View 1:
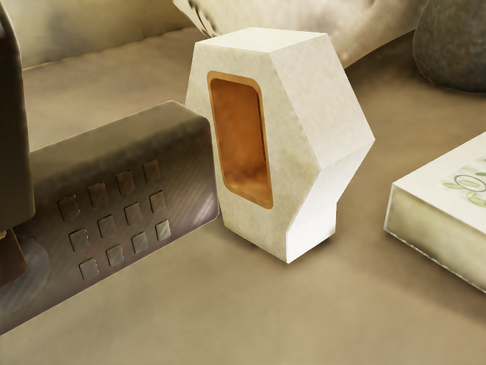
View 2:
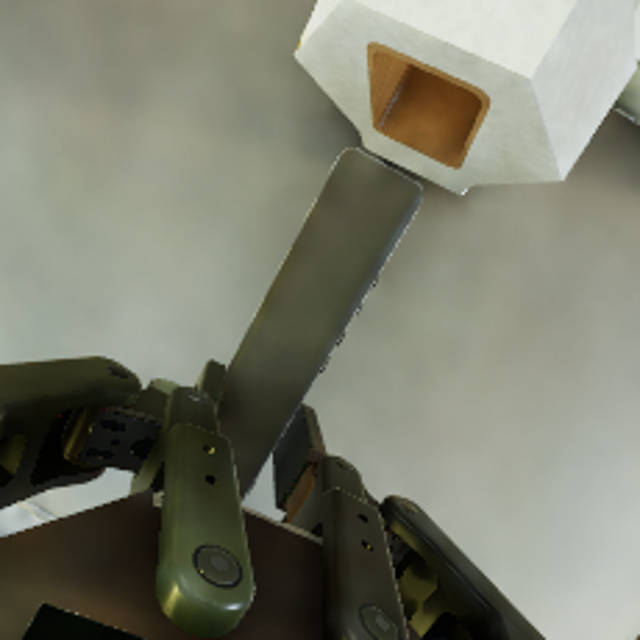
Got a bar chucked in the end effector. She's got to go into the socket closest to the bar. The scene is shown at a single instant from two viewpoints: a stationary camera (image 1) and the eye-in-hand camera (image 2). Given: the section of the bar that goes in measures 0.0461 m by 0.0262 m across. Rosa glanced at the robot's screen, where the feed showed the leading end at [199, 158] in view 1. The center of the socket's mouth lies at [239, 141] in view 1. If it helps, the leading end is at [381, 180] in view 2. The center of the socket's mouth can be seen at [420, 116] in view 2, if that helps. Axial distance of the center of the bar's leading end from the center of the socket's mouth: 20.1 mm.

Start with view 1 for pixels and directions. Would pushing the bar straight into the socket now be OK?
No. Turn the bar 8 degrees counterclockwise, as seen from its tail end. Then slide it straight in.

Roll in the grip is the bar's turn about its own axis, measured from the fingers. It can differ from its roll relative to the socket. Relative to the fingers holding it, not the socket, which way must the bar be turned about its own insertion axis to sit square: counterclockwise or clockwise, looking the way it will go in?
Clockwise

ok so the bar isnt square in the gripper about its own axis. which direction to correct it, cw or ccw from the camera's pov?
cw
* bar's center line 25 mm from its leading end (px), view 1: [144, 183]
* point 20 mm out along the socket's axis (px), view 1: [201, 158]
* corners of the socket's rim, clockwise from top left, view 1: [208, 76], [257, 87], [270, 205], [225, 184]
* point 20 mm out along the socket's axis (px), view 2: [384, 181]
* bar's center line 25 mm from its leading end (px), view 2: [339, 254]
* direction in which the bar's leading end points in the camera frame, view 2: [0.47, -0.83, -0.29]
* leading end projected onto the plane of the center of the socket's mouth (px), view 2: [417, 115]
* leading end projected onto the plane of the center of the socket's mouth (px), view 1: [238, 141]

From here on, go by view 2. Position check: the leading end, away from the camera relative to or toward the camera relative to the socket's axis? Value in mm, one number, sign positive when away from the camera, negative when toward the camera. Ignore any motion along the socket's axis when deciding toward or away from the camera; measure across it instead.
0.6
